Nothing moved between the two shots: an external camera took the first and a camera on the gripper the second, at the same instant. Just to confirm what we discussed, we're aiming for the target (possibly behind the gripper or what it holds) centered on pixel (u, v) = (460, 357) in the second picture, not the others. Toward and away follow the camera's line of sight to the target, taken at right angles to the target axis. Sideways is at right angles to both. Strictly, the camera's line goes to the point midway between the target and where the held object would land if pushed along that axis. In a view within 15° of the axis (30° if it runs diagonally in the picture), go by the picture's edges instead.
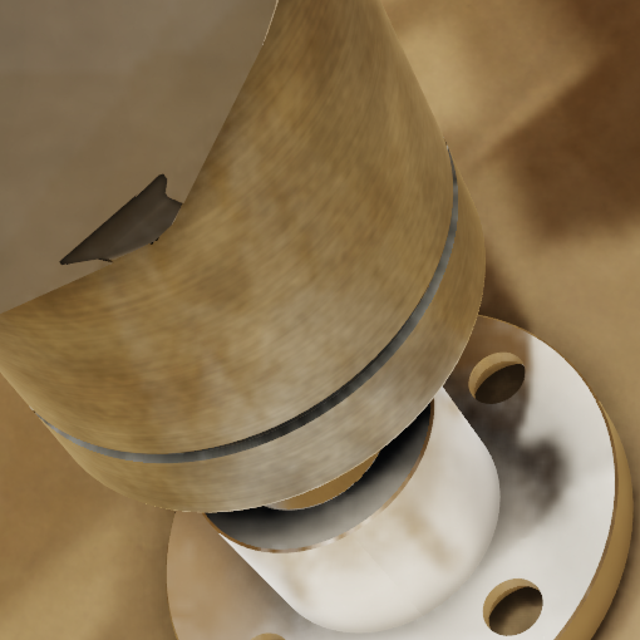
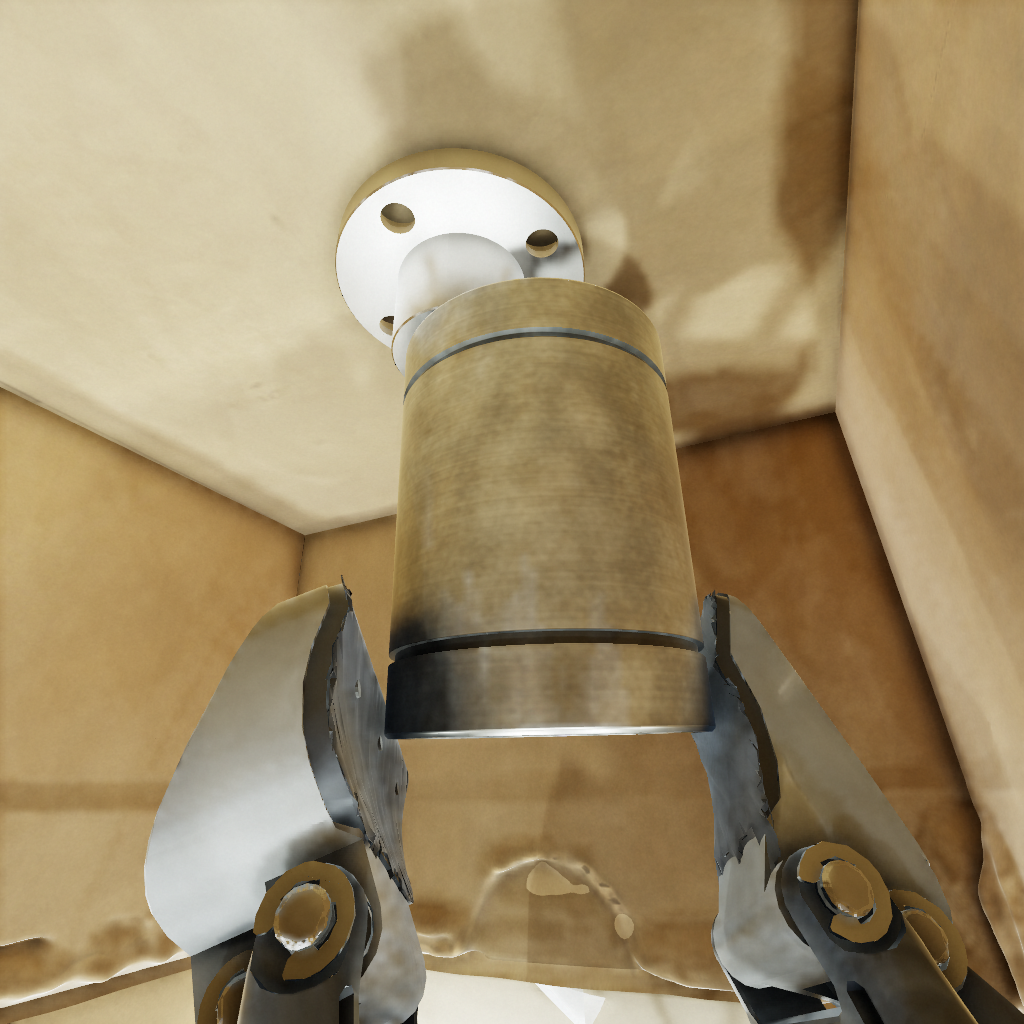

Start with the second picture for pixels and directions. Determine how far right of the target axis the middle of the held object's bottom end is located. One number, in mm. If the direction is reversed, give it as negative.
+15.0
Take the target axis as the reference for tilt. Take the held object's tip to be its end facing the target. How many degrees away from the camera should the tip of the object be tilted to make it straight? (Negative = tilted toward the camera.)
4°
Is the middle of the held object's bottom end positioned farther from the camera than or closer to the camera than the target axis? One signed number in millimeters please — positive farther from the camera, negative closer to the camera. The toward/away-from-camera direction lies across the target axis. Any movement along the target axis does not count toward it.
-1.1
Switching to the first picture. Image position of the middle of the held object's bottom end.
[257, 308]
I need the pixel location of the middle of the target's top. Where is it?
[307, 431]
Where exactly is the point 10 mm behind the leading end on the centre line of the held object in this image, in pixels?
[223, 253]
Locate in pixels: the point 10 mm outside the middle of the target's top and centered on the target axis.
[267, 383]
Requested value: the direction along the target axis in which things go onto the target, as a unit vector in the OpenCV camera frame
[0.42, 0.45, 0.79]
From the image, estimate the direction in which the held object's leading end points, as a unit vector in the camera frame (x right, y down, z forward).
[0.35, 0.48, 0.80]
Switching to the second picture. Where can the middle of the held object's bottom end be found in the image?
[532, 369]
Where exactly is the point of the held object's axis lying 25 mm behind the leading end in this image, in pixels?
[537, 479]
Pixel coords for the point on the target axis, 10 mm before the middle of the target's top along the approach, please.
[458, 396]
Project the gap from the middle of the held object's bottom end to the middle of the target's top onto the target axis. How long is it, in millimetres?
3.9 mm
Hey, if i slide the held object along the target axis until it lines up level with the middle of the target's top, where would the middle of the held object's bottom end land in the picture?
[531, 354]
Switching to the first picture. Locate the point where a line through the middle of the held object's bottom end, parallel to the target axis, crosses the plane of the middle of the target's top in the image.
[273, 327]
